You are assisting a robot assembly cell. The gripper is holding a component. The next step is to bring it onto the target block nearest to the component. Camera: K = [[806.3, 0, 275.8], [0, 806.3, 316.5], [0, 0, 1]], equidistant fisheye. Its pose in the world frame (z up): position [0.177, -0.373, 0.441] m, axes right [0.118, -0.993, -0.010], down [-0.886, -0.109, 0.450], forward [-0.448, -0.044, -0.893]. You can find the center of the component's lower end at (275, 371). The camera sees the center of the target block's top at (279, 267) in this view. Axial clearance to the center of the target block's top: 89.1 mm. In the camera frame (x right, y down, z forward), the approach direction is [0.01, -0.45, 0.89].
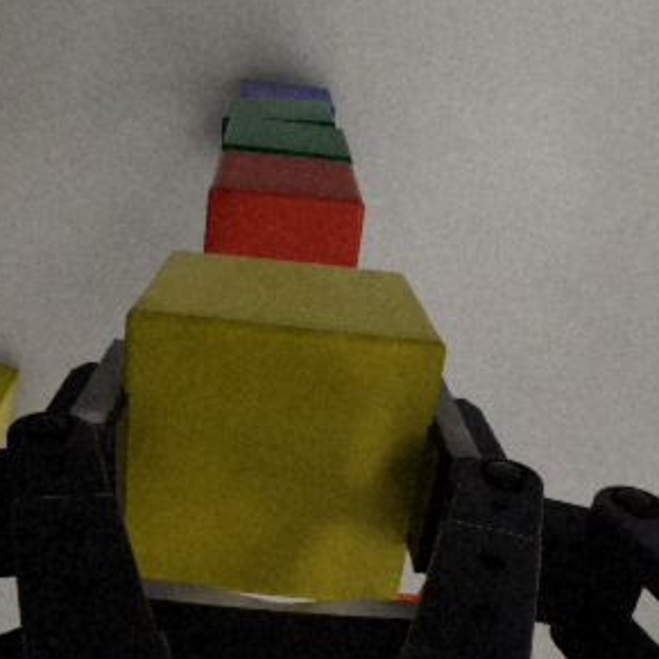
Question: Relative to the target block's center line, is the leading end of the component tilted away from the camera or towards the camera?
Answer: Away

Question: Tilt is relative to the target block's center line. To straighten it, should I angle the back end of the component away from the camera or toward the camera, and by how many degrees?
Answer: Away from the camera, 10.4 degrees

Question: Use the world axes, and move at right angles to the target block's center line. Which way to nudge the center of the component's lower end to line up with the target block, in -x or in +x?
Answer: -x

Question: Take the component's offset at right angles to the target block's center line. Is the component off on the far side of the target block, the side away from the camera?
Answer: No

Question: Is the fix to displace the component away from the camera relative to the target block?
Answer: Yes

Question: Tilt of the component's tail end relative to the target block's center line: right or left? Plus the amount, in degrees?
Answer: Right, 0.3°

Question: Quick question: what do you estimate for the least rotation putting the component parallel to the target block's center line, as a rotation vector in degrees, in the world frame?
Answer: [1, -10, 0]

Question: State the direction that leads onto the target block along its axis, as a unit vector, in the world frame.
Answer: [0.00, 0.00, -1.00]

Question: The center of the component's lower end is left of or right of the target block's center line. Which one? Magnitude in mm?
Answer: Left, 0.5 mm

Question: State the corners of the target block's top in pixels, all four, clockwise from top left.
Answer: (207, 187), (366, 203), (345, 340), (198, 327)

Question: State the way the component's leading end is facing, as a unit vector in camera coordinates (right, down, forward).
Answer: [0.00, -0.28, 0.96]

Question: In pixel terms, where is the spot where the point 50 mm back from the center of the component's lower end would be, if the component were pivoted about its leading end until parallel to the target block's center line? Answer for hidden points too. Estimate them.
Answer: (272, 525)

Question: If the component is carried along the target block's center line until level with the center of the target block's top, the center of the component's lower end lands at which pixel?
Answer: (278, 227)
